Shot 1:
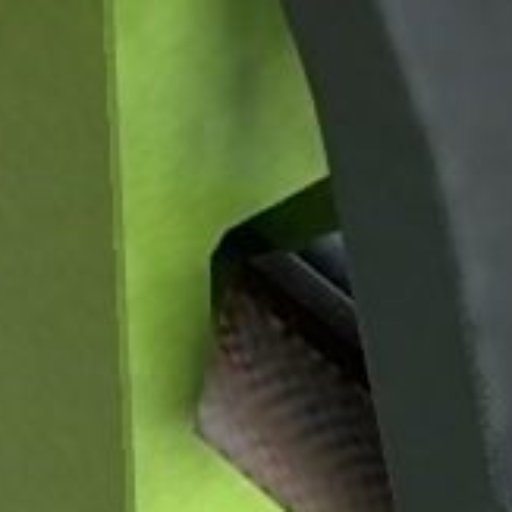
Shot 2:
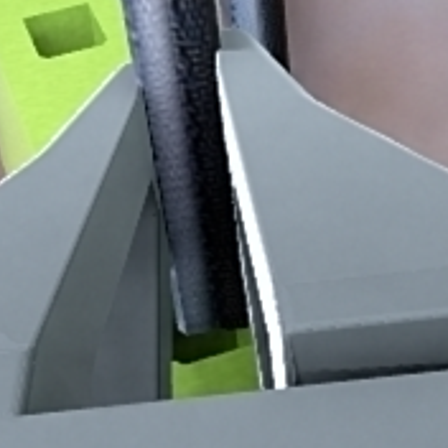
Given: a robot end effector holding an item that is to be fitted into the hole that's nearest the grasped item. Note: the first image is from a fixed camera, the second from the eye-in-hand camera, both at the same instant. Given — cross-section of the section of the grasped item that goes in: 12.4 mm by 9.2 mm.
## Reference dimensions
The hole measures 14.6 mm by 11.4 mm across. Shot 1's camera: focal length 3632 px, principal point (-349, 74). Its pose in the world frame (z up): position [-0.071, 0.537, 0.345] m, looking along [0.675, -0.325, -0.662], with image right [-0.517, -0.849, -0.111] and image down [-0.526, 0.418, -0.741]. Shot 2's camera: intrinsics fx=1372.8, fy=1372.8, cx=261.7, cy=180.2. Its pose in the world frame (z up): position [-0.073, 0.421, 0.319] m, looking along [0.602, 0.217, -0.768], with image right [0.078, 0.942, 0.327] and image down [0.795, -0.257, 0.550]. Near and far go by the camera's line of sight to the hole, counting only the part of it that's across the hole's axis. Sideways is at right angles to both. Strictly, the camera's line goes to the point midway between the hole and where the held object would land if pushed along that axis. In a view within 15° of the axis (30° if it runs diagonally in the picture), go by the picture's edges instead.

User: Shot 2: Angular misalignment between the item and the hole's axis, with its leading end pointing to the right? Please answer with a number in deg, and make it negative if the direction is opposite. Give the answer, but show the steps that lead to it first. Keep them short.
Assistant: Leading end at (215, 298)
30 mm back along its center line: (186, 98)
If it were straight, that would be at (188, 93)
The difference has a component of 2.8 px to the left
At about 9.2 px/mm, that's 2.8 / 9.2 = 0.3 mm
Its rear end leans asin(0.3 / 30) = 1° that way, so its leading end points to the right
=> 1
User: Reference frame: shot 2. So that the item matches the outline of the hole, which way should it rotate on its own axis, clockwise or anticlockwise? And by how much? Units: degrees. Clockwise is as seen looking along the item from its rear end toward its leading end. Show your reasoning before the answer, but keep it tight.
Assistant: Across its leading end, its midline runs from (178, 301) to (253, 294)
Matched to the hole, that would run from (179, 309) to (251, 287)
So it's rolled about 16° clockwise
=> anticlockwise, 16°
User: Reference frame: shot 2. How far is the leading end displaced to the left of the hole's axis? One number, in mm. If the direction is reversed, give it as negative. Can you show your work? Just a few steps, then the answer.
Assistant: Leading end at (215, 298), hole at (203, 315)
Gap along the axis ≈ 1.2 mm
Pushed straight in, it lands at (216, 305)
Its miss has a component of 14.9 px to the right
Scale that way ≈ 8.19 px/mm
Offset = 14.9 / 8.19 = 1.8 mm
=> -1.8
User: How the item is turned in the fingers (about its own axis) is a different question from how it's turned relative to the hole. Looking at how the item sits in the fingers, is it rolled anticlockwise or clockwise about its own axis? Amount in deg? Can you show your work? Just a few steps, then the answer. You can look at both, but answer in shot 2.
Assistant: Across its leading end, its midline runs from (178, 301) to (253, 294)
Square in the fingers, that would run from (178, 302) to (253, 294)
So it's rolled about 0°
=> 0°
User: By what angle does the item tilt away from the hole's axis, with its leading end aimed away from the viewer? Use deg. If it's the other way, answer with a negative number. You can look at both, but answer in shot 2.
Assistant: 1
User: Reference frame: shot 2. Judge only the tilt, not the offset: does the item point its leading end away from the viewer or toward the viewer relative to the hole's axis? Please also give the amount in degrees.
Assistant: away, 1°
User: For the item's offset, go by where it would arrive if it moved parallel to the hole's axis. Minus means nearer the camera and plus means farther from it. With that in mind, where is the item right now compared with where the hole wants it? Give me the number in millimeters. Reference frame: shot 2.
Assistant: +1.5 mm
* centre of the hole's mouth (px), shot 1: (293, 286)
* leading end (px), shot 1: (276, 328)
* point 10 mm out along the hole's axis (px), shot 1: (411, 391)
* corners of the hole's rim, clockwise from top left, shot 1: (209, 239), (375, 149), (371, 331), (213, 420)
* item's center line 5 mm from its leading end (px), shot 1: (335, 378)
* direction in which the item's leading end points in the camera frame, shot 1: [-0.53, -0.50, 0.68]
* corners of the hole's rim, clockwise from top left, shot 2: (142, 292), (228, 266), (267, 340), (175, 368)
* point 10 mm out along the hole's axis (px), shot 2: (194, 252)
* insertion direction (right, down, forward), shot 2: [0.08, 0.79, 0.60]
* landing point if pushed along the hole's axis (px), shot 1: (263, 316)
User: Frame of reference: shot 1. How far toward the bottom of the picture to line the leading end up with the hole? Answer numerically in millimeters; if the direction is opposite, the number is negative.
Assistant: -2.4
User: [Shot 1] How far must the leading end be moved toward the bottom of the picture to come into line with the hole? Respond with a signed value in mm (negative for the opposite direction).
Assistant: -2.4
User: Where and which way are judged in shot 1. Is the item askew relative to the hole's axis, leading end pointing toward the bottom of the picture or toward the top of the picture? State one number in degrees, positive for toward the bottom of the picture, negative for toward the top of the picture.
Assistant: 1
